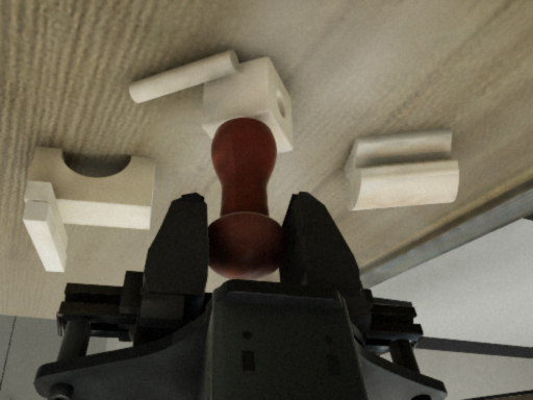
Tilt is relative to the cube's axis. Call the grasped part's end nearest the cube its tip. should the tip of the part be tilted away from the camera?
no
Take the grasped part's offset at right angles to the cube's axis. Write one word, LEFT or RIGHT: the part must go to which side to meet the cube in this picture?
RIGHT
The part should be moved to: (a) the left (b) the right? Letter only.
b
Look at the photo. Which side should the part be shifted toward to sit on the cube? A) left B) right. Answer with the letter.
B
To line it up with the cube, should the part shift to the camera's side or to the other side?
the other side
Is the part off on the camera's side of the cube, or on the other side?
the camera's side
